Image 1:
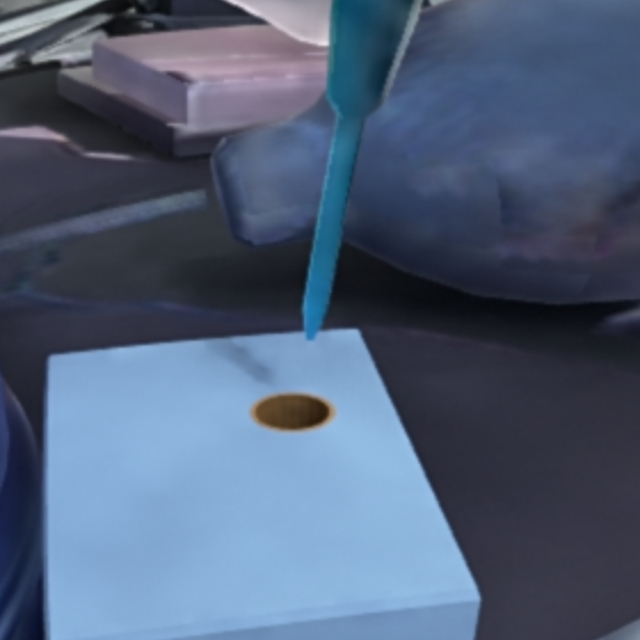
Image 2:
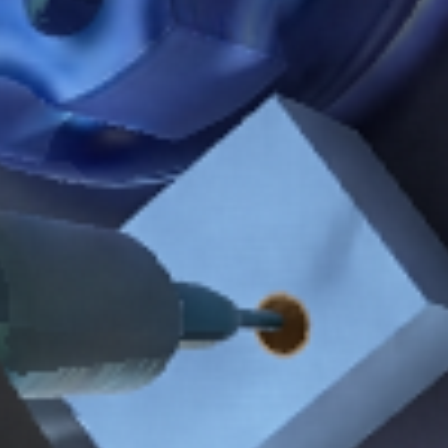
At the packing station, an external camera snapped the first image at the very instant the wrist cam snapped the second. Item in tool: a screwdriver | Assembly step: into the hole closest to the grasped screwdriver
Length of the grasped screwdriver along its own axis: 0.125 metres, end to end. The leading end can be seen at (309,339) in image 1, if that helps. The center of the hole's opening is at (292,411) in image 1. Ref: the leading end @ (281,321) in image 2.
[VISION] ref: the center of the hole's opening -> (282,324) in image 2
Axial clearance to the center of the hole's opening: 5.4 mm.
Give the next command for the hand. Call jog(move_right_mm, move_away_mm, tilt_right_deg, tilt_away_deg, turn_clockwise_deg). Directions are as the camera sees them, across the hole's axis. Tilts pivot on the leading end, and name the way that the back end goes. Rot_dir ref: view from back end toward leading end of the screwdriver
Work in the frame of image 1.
jog(-1.1, -1.8, -6, -2, 0)
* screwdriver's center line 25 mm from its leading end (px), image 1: (372,15)
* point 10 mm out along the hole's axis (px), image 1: (297,294)
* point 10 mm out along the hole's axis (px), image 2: (243,316)
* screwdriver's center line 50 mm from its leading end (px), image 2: (91,309)
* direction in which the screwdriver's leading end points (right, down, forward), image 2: [0.22, 0.01, 0.98]
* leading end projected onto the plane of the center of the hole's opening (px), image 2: (302,326)
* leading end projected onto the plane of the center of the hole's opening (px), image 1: (306,399)
